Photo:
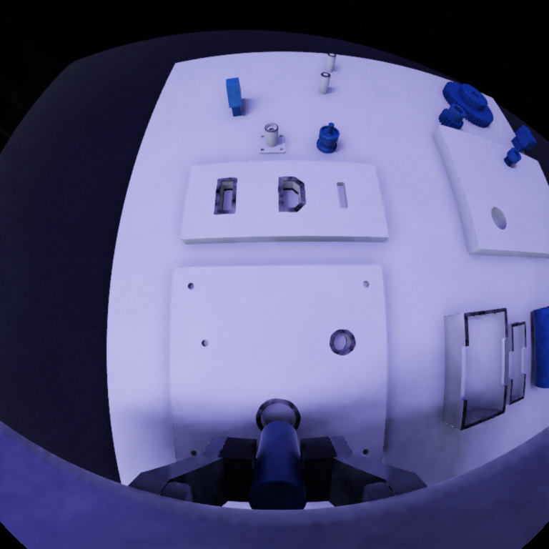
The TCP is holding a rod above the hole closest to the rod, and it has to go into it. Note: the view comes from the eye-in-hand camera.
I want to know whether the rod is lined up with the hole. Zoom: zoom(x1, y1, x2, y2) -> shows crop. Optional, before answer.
zoom(190, 350, 360, 520)
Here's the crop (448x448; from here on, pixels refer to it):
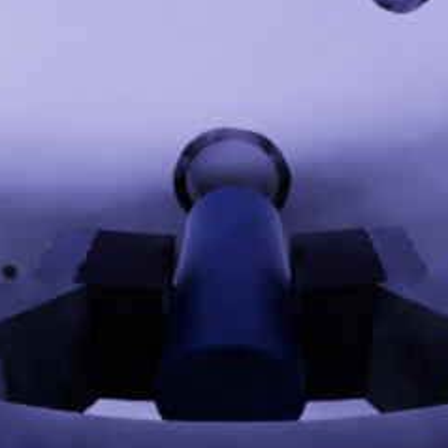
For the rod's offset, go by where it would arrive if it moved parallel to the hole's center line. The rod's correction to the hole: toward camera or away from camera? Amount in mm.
Toward camera, 3.5 mm.
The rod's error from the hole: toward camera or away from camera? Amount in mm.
Away from camera, 3.5 mm.
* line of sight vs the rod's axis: 24.3°
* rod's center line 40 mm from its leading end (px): [231, 357]
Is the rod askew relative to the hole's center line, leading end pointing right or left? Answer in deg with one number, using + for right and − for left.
0.4
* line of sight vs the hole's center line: 19.7°
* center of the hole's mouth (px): [232, 182]
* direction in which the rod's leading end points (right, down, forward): [0.02, 0.21, 0.98]
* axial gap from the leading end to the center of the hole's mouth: 13.4 mm
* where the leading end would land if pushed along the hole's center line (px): [233, 199]
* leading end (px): [233, 226]
